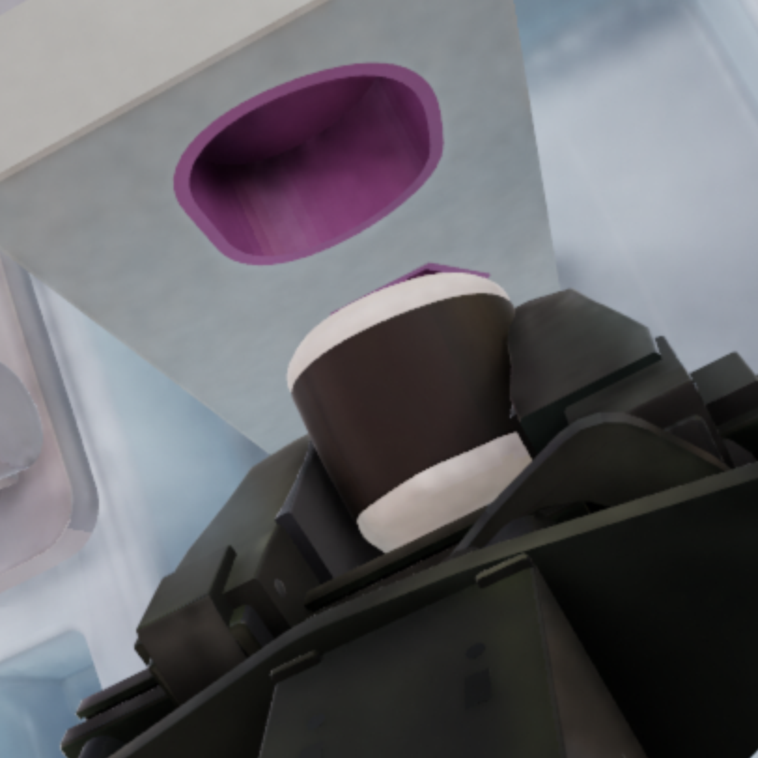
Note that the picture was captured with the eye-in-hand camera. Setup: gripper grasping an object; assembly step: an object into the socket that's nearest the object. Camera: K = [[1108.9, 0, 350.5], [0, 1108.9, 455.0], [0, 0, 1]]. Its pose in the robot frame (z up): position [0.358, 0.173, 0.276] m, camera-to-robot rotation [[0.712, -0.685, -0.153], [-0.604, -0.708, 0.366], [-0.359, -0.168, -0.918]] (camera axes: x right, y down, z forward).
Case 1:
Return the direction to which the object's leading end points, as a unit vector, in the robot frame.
[0.28, 0.96, 0.02]

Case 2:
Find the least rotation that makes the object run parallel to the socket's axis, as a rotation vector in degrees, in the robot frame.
[-1, 0, 1]

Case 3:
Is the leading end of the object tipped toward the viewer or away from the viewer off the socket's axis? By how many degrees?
toward, 1.1°

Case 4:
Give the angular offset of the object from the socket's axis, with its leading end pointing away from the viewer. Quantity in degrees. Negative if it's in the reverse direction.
-1.1

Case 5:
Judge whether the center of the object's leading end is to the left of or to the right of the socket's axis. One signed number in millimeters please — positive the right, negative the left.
-0.2

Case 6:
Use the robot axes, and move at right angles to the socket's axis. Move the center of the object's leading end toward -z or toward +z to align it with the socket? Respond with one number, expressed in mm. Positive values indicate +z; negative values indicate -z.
-1.9

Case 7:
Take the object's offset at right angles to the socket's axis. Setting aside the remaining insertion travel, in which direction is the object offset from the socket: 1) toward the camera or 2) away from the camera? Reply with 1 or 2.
1

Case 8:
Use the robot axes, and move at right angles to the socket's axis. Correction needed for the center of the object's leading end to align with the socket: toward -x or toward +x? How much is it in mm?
-x, 0.2 mm
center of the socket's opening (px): (313, 171)
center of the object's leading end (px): (386, 326)
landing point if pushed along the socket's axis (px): (309, 166)
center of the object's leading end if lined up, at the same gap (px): (389, 330)
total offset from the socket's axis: 1.9 mm
